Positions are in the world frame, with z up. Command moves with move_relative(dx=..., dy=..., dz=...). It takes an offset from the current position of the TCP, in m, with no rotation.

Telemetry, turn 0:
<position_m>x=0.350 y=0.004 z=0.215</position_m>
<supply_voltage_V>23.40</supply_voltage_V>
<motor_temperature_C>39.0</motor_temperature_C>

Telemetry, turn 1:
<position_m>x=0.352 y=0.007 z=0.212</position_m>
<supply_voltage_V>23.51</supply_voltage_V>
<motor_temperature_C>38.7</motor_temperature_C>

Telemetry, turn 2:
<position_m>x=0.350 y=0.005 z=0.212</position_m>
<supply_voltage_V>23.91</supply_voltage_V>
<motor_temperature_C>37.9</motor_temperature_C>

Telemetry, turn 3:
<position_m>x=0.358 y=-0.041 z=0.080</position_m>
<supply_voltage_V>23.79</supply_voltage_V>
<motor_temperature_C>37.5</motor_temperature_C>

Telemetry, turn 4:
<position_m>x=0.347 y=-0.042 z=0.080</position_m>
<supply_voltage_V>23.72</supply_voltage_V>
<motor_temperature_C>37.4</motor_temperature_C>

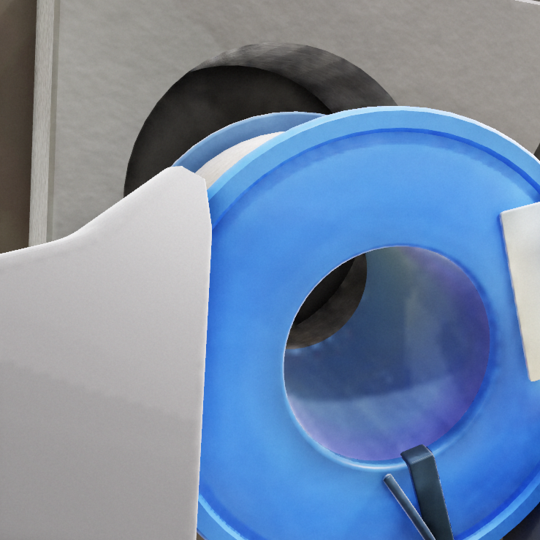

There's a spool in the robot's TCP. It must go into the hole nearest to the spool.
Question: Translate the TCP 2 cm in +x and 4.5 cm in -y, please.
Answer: move_relative(dx=0.020, dy=-0.045, dz=0.000)

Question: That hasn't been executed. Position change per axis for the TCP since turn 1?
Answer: x=-0.005 y=-0.049 z=-0.132
